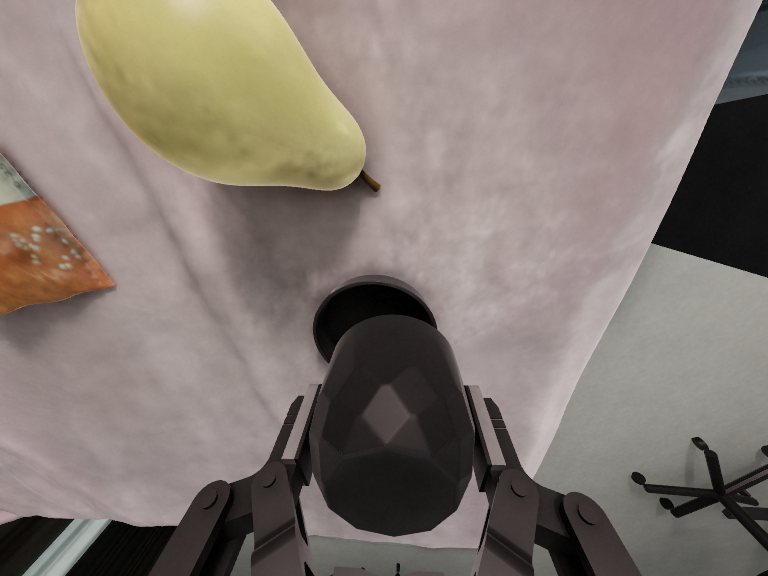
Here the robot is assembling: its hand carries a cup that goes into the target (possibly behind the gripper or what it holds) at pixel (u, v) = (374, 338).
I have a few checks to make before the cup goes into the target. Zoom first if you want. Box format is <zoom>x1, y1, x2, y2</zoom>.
<zoom>220, 226, 570, 576</zoom>
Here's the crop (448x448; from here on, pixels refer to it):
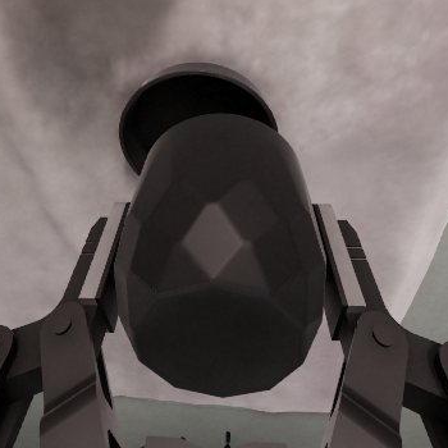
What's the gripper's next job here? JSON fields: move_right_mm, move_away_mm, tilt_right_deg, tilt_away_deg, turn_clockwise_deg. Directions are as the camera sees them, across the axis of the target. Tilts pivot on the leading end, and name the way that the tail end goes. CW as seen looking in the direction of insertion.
{"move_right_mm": -13.6, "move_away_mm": -8.4, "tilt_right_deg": 0, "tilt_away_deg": 6, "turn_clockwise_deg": 0}
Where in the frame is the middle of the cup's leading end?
(221, 184)
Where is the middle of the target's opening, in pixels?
(197, 143)
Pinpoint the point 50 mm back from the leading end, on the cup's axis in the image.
(219, 286)
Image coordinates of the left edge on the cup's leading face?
(143, 176)
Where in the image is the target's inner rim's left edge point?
(122, 136)
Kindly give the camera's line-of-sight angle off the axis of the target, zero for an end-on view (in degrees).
38°
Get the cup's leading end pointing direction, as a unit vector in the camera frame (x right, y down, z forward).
[0.05, -0.35, 0.94]
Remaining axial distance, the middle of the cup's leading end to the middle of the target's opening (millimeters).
19 mm
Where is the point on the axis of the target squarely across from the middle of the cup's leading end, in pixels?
(194, 168)
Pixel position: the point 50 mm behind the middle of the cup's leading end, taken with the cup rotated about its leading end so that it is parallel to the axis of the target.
(218, 295)
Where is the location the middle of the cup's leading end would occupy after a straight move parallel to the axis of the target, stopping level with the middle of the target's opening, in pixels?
(222, 158)
